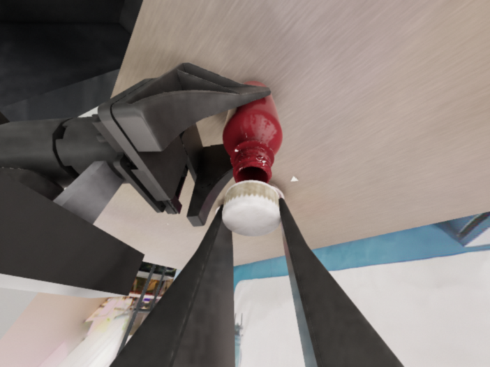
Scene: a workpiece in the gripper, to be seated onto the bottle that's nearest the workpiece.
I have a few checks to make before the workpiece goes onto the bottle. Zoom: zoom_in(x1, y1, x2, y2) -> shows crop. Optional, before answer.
zoom_in(200, 120, 310, 230)
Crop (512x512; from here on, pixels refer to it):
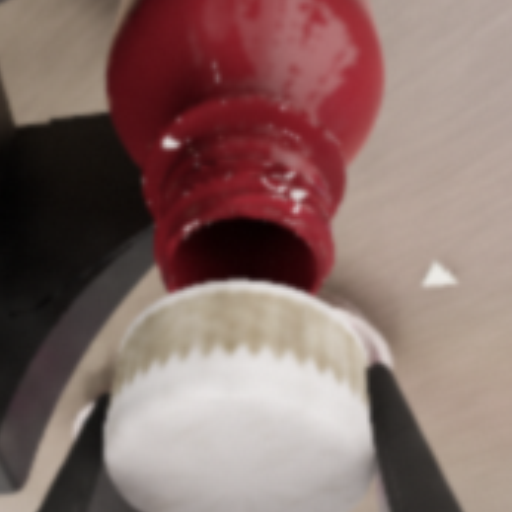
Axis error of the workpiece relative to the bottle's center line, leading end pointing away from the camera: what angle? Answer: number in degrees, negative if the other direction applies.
5
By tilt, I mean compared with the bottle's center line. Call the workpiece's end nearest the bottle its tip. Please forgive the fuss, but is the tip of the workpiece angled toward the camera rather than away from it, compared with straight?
No
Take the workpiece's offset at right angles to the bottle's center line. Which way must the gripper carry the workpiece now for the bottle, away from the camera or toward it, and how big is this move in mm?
Away from the camera, 3 mm.
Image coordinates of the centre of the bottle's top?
x=242, y=274
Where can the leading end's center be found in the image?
x=241, y=371
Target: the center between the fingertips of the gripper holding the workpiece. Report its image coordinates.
x=255, y=412
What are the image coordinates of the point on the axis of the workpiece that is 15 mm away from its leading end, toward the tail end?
x=237, y=477
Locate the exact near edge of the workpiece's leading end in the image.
x=242, y=278
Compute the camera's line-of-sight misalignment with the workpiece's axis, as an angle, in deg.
49 deg
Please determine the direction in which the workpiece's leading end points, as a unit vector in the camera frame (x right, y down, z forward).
[0.07, -0.67, 0.74]
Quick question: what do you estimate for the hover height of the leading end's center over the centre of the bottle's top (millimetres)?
20 mm
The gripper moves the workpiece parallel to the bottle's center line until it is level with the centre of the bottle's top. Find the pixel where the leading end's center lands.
x=242, y=260
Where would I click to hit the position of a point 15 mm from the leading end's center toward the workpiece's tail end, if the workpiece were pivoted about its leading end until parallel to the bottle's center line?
x=241, y=484
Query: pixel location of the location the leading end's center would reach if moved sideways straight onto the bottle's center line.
x=242, y=384
